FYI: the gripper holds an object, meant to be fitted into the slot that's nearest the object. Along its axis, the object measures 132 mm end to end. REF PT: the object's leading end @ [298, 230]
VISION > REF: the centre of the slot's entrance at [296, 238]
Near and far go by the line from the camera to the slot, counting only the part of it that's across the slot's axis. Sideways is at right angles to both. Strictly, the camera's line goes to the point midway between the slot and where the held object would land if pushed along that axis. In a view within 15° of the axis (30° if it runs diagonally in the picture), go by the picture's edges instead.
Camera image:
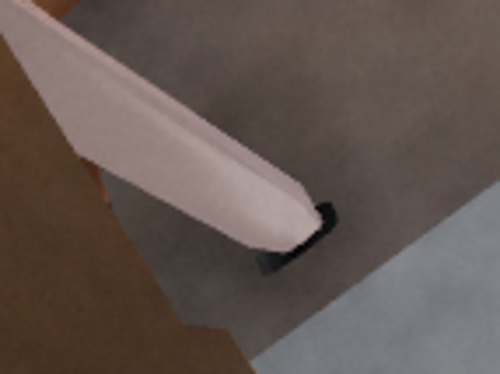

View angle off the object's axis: 38°
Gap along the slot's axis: 4 mm
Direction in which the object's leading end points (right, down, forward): [0.61, 0.46, 0.65]
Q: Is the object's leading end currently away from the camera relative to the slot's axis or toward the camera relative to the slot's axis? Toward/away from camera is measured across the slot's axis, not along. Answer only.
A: Toward
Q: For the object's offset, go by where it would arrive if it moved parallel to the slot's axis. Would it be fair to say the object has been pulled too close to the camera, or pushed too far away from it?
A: pulled
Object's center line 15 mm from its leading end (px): [171, 152]
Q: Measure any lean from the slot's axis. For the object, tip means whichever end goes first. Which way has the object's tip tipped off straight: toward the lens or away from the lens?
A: Away from the lens, by 4°.
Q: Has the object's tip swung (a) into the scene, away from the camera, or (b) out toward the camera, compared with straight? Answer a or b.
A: a
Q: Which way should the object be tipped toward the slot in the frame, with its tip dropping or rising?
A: dropping
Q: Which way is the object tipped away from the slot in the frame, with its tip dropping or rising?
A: rising
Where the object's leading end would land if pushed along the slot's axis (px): [327, 252]
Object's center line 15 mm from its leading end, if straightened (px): [171, 131]
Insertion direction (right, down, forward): [0.61, 0.54, 0.58]
